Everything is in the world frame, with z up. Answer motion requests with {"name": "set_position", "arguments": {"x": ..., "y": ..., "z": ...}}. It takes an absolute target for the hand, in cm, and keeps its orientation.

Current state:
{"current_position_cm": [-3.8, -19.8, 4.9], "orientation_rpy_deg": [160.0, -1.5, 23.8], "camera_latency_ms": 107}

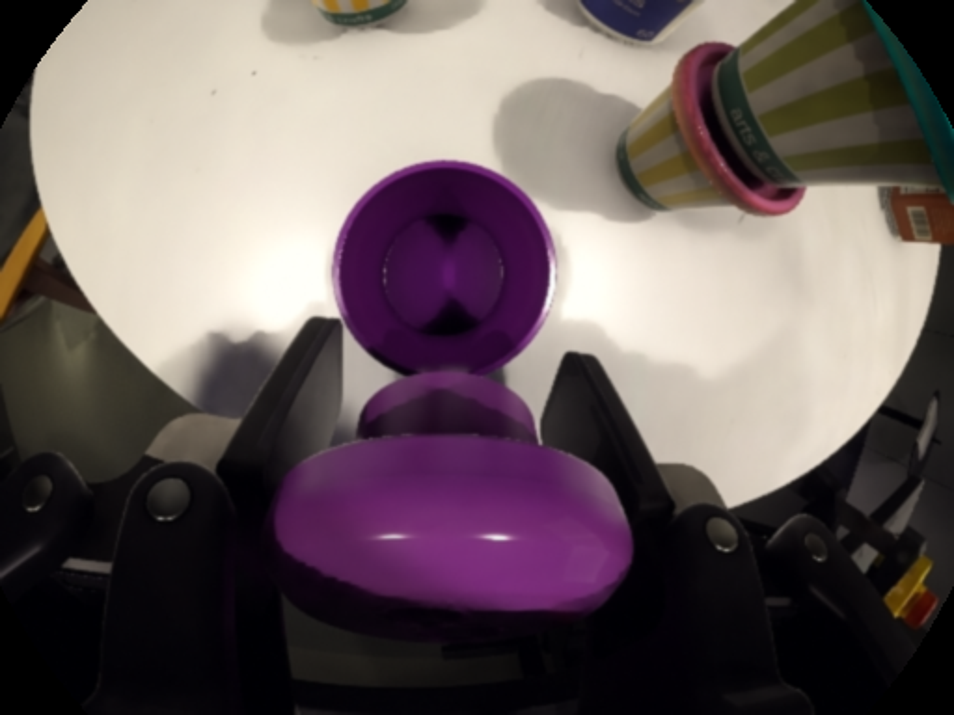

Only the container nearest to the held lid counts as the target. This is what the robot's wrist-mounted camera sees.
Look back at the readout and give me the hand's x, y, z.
[-3.8, -19.8, 4.9]
